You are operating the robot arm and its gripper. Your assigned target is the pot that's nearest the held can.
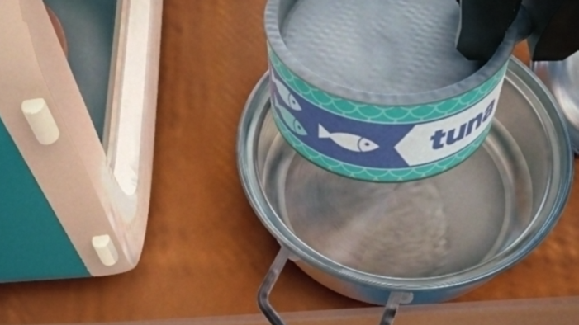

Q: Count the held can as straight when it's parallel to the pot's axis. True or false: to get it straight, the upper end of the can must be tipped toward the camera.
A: True

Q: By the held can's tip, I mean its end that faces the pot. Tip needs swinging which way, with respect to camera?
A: Away from the camera.

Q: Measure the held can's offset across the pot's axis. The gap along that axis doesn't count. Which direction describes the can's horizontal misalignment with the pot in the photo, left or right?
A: Left

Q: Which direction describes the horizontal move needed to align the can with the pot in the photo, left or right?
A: Right

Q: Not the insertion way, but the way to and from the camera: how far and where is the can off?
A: 3.4 mm too far from the camera

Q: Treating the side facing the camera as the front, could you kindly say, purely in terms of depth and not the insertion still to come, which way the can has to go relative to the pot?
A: Toward the front

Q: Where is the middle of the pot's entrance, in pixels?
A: x=401, y=138

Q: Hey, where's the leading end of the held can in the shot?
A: x=380, y=99

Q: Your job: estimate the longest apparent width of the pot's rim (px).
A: 328 px

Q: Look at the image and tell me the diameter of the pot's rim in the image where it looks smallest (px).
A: 257 px

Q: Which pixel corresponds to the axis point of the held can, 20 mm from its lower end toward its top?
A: x=385, y=48

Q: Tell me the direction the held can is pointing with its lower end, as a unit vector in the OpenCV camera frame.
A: [0.05, 0.62, 0.78]

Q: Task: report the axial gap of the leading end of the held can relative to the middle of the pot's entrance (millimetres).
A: 13.4 mm

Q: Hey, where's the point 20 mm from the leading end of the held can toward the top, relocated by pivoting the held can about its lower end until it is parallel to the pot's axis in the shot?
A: x=385, y=53
